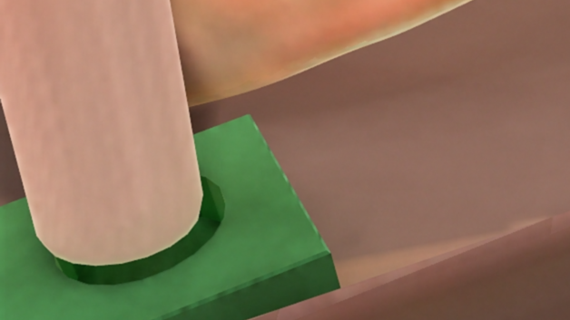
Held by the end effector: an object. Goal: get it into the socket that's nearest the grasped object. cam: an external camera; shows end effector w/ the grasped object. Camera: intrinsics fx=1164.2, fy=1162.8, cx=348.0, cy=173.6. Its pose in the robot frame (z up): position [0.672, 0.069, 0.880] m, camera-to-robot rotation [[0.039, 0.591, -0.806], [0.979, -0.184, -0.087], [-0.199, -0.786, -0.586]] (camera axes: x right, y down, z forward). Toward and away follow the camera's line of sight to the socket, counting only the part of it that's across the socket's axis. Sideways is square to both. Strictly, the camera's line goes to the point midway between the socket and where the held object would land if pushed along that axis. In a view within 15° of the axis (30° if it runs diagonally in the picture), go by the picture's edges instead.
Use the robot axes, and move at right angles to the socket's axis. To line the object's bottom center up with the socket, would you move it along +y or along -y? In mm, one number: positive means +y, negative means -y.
3
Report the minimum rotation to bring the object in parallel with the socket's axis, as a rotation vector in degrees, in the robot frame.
[7, 6, 0]
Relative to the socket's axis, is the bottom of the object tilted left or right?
Left
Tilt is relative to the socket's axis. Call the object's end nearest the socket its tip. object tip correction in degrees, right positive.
9
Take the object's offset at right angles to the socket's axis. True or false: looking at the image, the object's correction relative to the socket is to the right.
True
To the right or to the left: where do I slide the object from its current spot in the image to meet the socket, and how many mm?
To the right, 3 mm
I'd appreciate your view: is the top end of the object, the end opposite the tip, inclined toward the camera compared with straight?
No
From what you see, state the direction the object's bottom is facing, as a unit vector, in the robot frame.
[0.10, -0.12, -0.99]
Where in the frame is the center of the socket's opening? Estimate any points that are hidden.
[139, 225]
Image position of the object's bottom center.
[122, 221]
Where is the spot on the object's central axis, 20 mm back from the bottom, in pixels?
[104, 138]
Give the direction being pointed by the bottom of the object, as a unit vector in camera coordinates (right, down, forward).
[0.08, 0.86, 0.51]
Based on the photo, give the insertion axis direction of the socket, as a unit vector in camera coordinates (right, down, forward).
[0.20, 0.79, 0.59]
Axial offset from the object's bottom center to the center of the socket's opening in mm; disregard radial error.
3 mm
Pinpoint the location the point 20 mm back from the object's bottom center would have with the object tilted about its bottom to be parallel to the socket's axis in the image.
[90, 145]
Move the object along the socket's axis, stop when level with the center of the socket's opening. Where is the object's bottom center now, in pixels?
[125, 230]
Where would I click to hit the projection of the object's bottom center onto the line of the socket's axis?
[135, 216]
